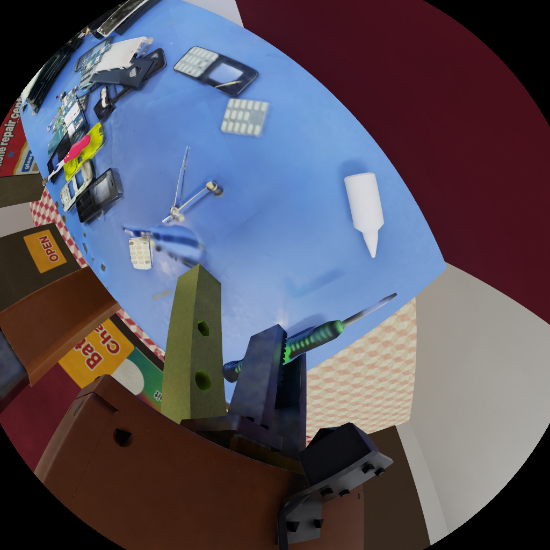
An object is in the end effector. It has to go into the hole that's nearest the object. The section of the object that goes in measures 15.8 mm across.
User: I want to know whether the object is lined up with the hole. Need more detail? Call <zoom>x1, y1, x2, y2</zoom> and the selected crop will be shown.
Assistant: <zoom>170, 340, 270, 440</zoom>
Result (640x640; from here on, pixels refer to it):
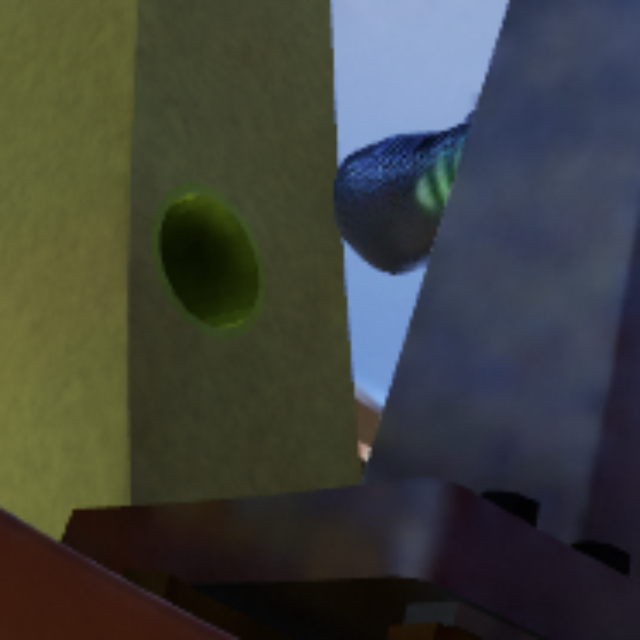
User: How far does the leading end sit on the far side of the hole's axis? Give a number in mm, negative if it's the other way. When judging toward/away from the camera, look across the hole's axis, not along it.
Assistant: 3
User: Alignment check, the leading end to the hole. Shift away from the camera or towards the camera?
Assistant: towards
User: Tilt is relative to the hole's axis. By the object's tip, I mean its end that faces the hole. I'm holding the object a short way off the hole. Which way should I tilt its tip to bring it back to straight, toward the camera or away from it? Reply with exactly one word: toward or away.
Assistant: toward
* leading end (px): (366, 217)
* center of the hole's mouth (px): (210, 260)
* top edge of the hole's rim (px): (187, 194)
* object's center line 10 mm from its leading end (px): (427, 195)
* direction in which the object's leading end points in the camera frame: [-0.81, 0.50, 0.32]
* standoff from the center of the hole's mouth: 23 mm
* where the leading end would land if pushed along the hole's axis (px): (226, 260)
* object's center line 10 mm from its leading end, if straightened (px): (433, 195)
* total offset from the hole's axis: 3 mm
